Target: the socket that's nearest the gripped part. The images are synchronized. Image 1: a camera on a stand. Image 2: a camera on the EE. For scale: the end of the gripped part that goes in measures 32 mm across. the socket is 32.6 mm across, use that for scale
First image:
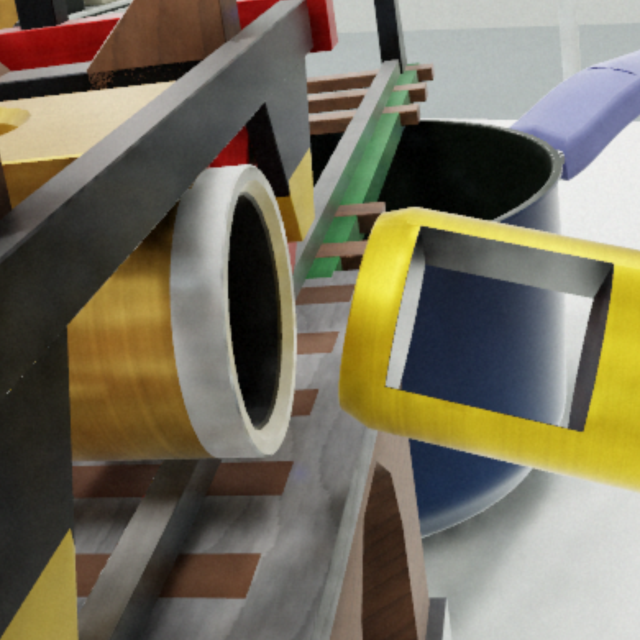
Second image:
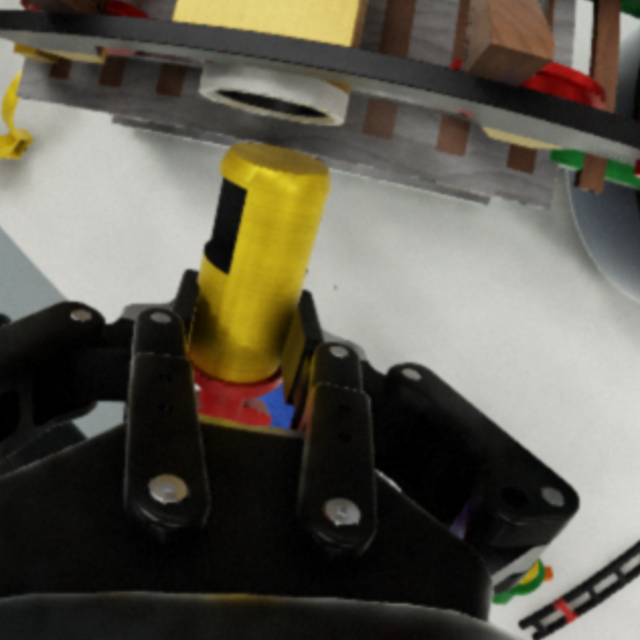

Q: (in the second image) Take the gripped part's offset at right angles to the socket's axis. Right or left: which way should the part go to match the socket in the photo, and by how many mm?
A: Left, 5.5 mm

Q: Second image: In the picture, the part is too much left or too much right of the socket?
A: Too much right

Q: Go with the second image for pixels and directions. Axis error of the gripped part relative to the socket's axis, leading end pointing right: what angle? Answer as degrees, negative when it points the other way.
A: 1

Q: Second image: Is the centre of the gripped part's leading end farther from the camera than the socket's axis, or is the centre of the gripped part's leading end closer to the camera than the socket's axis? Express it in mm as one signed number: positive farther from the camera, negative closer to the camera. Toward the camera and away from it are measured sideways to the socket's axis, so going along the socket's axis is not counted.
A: 2.1

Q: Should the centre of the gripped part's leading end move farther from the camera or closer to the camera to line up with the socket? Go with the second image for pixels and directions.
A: Closer

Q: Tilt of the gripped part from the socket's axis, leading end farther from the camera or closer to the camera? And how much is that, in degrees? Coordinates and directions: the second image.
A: Closer, 15°

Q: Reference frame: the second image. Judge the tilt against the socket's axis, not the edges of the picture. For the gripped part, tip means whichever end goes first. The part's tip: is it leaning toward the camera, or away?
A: toward
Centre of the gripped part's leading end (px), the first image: (361, 310)
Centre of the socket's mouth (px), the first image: (261, 307)
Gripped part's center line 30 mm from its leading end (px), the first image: (577, 357)
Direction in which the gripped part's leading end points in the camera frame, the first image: [-0.95, -0.19, 0.24]
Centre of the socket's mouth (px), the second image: (270, 106)
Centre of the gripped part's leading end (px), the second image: (279, 157)
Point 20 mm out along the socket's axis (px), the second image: (255, 177)
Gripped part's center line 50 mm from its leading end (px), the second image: (243, 308)
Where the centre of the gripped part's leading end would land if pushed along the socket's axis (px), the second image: (290, 111)
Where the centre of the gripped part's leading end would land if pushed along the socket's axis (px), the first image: (271, 314)
